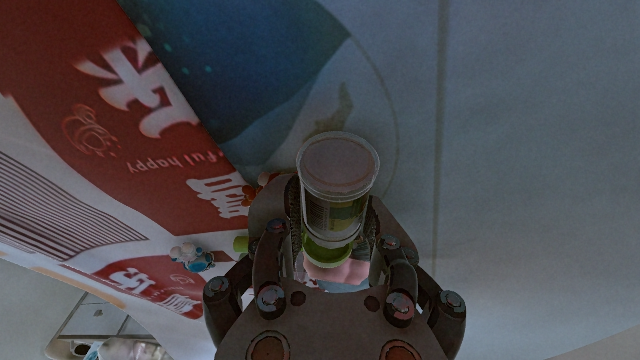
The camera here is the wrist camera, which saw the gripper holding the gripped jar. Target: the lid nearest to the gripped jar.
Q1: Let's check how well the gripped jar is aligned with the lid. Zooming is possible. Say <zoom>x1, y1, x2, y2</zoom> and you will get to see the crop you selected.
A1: <zoom>210, 90, 430, 310</zoom>
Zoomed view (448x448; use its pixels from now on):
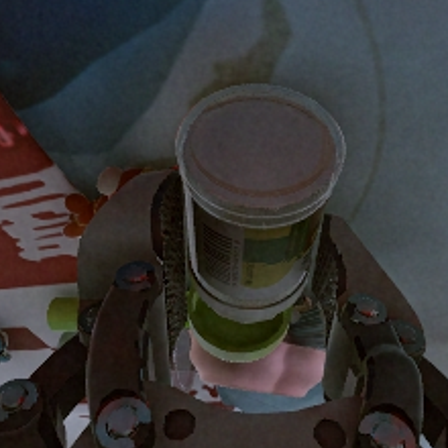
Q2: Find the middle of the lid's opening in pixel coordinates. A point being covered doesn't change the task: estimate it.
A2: [239, 302]
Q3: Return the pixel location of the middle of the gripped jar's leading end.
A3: [246, 275]
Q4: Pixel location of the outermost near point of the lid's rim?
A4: [235, 347]
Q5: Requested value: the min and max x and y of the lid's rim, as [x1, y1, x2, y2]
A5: [192, 263, 285, 347]
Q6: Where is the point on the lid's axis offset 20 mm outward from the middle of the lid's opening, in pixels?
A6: [241, 275]
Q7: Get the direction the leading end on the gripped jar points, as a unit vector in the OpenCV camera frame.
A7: [-0.01, 0.61, 0.79]
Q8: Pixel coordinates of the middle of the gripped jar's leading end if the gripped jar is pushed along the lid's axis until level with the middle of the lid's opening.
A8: [243, 308]
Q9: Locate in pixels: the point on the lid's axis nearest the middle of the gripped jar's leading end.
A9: [242, 269]
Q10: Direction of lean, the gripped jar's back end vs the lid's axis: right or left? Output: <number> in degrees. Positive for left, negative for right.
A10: 0
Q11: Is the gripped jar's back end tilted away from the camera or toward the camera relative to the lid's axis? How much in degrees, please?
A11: toward, 6°
